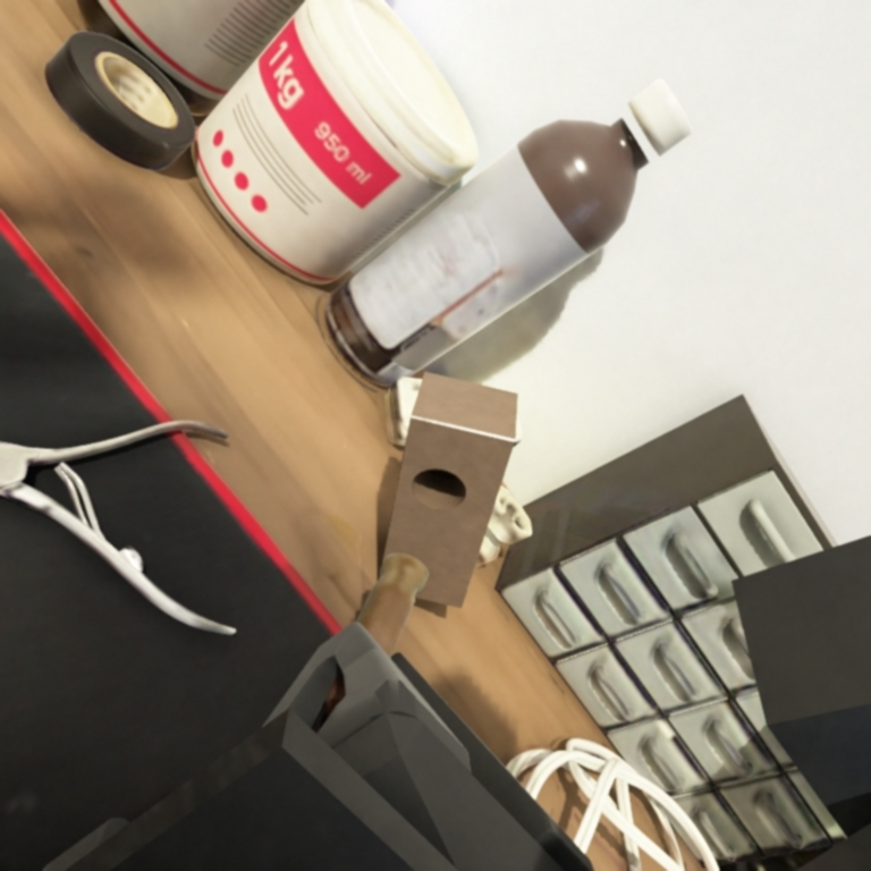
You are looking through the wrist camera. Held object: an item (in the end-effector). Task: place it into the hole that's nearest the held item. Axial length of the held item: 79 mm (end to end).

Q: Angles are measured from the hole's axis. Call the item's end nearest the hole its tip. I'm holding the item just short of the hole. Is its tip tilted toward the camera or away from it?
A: Toward the camera.

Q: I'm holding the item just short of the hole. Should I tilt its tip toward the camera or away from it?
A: Away from the camera.

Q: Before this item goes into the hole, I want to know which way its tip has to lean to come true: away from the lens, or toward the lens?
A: Away from the lens

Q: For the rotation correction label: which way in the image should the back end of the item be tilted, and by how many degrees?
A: Right, 7.6°

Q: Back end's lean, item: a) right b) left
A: b

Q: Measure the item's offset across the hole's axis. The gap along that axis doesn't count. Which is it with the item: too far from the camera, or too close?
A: Too far from the camera, 5.9 mm.

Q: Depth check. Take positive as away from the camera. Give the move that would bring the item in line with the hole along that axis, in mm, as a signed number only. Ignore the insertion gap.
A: -5.9

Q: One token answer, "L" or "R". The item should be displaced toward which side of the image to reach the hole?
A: R

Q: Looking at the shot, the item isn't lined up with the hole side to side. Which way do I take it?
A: Right
